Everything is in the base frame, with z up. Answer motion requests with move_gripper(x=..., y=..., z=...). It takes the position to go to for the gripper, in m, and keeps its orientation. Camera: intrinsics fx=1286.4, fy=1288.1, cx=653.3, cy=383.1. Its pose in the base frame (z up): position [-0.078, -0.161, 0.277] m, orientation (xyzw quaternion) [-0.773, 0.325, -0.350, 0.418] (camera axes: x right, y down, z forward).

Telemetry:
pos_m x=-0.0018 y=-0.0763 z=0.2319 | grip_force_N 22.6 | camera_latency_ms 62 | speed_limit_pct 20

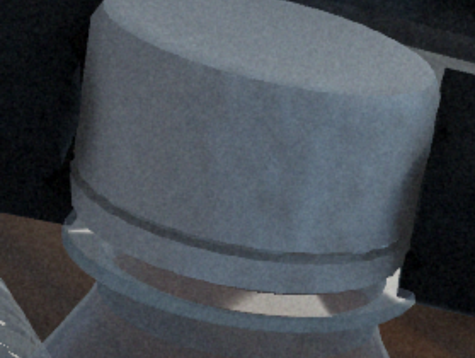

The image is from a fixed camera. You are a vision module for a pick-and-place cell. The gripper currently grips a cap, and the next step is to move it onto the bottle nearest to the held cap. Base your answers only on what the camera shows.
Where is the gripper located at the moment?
x=-0.0018 y=-0.0763 z=0.2319
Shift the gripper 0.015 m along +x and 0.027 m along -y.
move_gripper(x=0.0132, y=-0.1033, z=0.2319)
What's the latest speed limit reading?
20%
